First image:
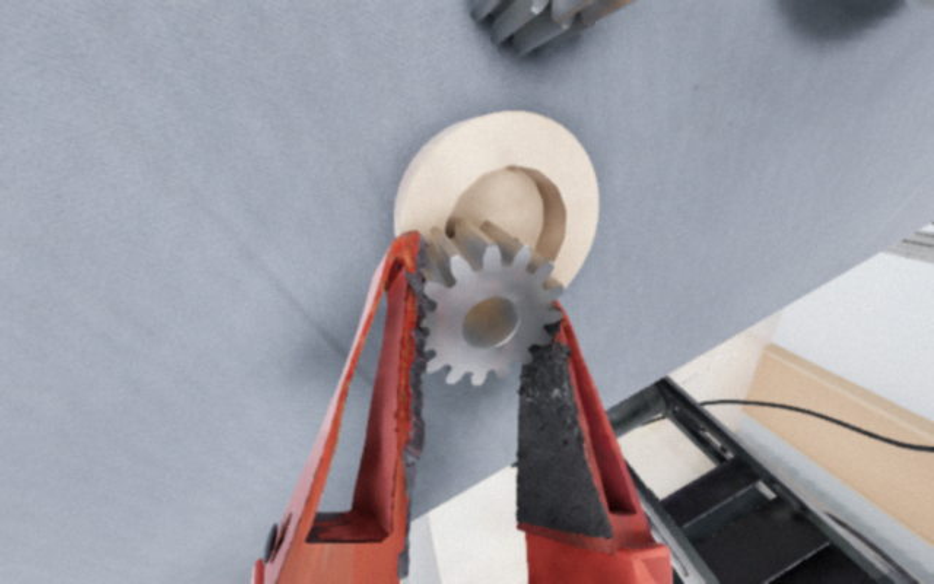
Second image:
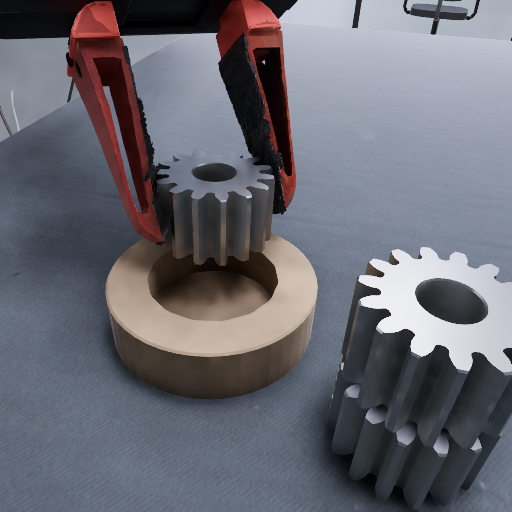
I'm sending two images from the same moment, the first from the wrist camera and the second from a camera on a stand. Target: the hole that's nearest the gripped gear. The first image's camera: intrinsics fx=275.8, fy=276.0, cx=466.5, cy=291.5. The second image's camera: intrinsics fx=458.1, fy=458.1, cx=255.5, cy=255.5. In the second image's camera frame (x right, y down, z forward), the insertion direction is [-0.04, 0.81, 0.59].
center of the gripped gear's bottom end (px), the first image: [464, 281]
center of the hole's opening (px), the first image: [508, 238]
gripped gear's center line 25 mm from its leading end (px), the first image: [491, 323]
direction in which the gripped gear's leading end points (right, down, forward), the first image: [-0.28, -0.46, 0.84]
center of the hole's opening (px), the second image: [213, 275]
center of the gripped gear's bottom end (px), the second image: [214, 233]
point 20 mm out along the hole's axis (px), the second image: [212, 226]
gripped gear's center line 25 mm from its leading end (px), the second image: [214, 172]
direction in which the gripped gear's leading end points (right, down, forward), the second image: [-0.05, 0.82, 0.57]
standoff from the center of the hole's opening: 4 mm
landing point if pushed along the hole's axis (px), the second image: [214, 241]
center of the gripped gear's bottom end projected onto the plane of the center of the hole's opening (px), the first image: [460, 277]

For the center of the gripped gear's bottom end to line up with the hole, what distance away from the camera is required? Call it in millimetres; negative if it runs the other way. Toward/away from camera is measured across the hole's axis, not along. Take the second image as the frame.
-21

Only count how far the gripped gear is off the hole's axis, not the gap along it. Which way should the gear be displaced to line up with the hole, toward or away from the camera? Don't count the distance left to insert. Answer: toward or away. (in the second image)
toward

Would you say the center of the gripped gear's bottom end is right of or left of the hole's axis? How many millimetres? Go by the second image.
right, 1 mm

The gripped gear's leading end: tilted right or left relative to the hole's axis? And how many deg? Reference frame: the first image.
right, 1.1°
